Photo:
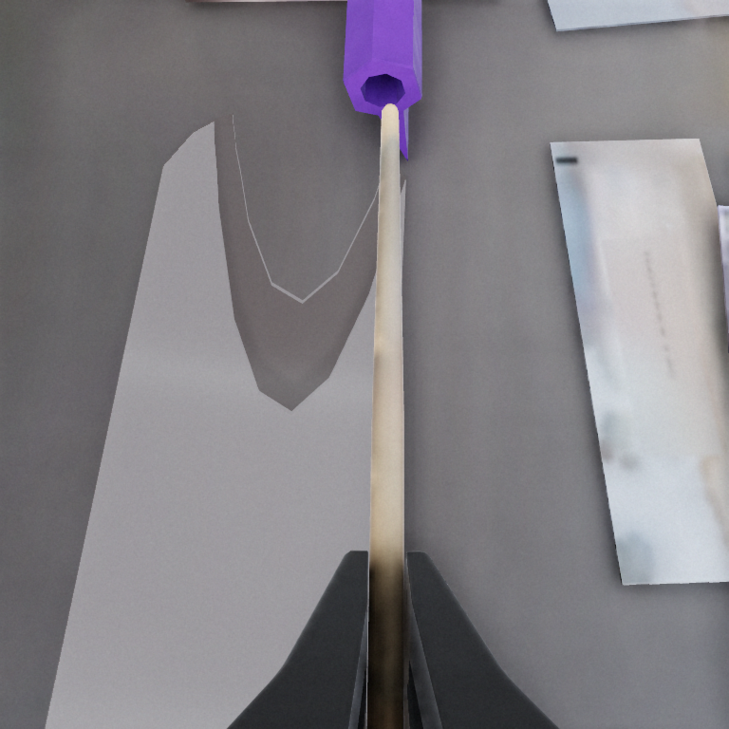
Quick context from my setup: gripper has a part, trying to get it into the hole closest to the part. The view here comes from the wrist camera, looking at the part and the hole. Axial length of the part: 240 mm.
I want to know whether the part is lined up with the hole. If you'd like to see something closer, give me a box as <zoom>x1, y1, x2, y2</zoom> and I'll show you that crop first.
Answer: <zoom>270, 40, 470, 240</zoom>
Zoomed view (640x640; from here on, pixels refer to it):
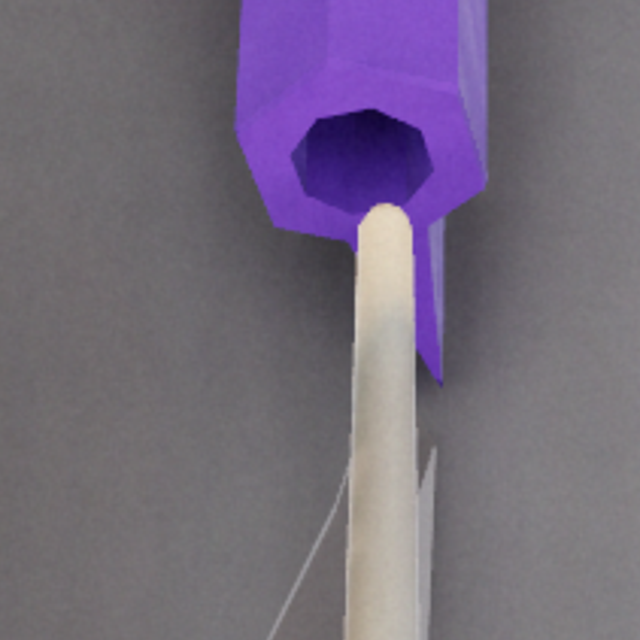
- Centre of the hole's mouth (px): [362, 162]
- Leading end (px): [385, 215]
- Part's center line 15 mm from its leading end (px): [383, 429]
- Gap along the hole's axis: 6 mm
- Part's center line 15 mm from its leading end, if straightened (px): [381, 421]
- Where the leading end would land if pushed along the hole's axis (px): [387, 138]

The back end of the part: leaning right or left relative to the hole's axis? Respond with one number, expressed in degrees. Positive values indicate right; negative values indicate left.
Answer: 1

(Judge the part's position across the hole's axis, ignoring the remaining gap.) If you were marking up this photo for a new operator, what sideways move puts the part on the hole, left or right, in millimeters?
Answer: Left, 1 mm

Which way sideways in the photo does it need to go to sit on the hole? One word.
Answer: left

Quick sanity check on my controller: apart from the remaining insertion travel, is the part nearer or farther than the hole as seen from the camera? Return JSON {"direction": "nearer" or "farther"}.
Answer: {"direction": "nearer"}

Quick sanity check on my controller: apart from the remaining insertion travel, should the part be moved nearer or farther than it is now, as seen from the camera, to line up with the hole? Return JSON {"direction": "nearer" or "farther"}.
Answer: {"direction": "farther"}

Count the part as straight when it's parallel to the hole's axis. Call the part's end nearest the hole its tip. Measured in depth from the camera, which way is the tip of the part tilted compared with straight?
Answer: Toward the camera

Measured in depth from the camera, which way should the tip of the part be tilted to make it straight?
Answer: Away from the camera
